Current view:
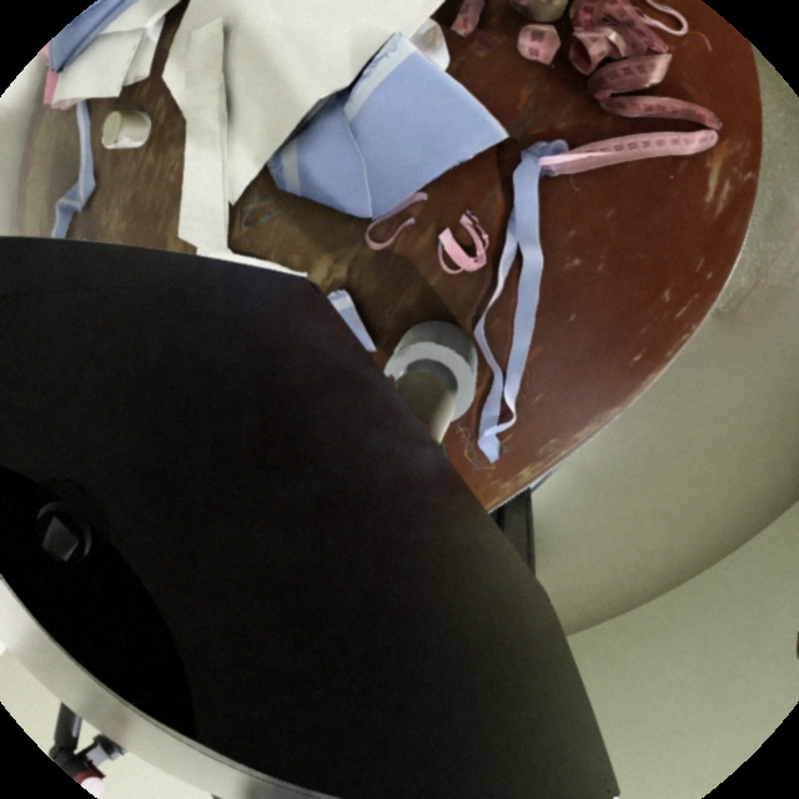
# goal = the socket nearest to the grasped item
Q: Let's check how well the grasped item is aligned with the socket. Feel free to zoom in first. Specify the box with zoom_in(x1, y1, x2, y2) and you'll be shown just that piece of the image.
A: zoom_in(370, 290, 520, 440)
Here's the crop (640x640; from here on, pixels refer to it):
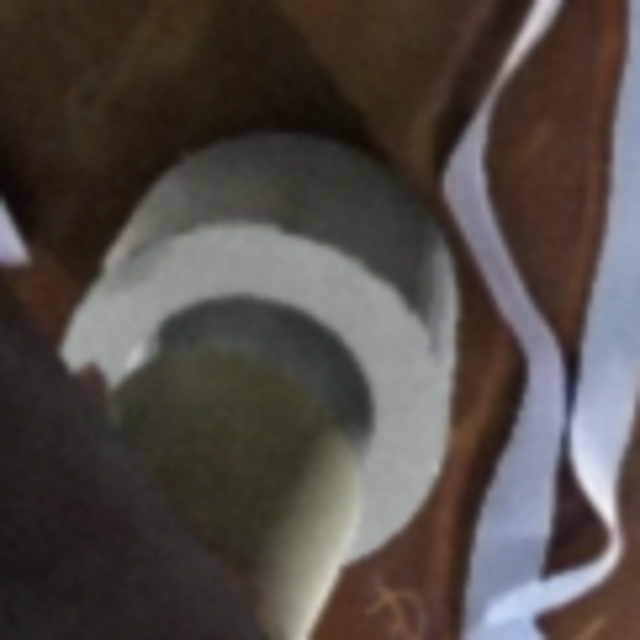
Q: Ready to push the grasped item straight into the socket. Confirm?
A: No. Swing the grasped item's rear end 8 deg right and 2 deg towards the camera, pivoting on its leading end. Shift the grasped item 4.9 mm away from the camera. Then slide it straight in.
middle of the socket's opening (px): [247, 413]
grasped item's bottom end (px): [226, 473]
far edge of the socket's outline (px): [214, 514]
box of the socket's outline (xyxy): [123, 295, 374, 521]
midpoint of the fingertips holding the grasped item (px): [151, 567]
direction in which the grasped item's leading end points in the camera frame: [0.36, -0.48, 0.80]
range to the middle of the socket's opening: 22.3 cm
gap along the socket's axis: 26.0 mm
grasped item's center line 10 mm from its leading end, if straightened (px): [213, 512]
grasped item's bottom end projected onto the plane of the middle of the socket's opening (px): [255, 385]
